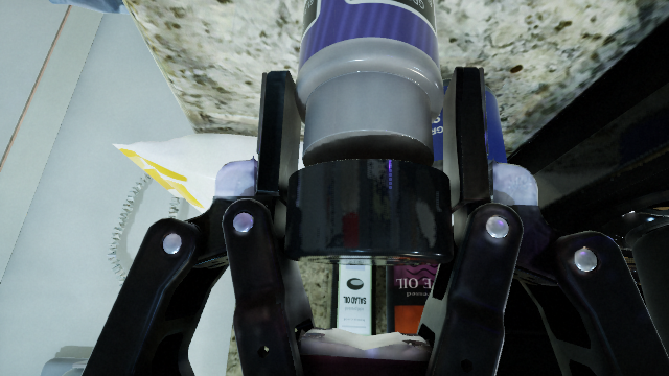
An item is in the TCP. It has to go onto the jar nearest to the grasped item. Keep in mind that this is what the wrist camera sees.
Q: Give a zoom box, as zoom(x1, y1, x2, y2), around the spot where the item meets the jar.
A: zoom(240, 70, 470, 300)
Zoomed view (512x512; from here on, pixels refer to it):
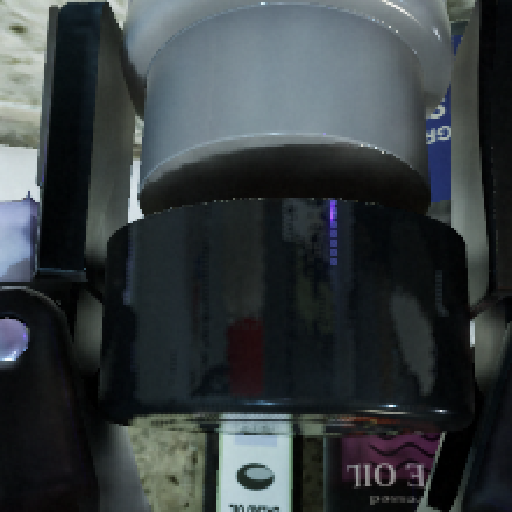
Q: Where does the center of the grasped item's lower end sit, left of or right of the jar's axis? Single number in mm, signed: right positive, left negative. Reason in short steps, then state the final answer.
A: Leading end at [282, 255], jar at [281, 211]
Gap along the axis ≈ 7.4 mm
Pushed straight on, it lands at [282, 203]
Its miss has a component of 1.1 px right
Scale that way ≈ 7.57 px/mm
Offset = 1.1 / 7.57 = 0.1 mm
Final answer: 0.1
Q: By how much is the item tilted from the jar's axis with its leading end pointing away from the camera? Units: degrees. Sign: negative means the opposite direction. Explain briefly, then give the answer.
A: If it were straight, the item would be seen about 67° from end-on
It's seen about 75° from end-on
Its back end leans 75 - 67 = 8° away from the camera, so its leading end points toward the camera
Final answer: -8
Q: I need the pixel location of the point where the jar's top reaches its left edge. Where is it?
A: [137, 211]
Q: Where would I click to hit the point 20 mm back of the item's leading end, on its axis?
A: [282, 414]
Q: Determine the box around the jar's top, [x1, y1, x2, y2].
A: [137, 134, 432, 265]
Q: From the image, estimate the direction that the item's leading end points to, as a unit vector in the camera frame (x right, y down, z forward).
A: [0.02, -0.97, 0.25]
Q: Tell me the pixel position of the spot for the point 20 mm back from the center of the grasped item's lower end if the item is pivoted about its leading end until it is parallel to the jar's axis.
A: [281, 411]
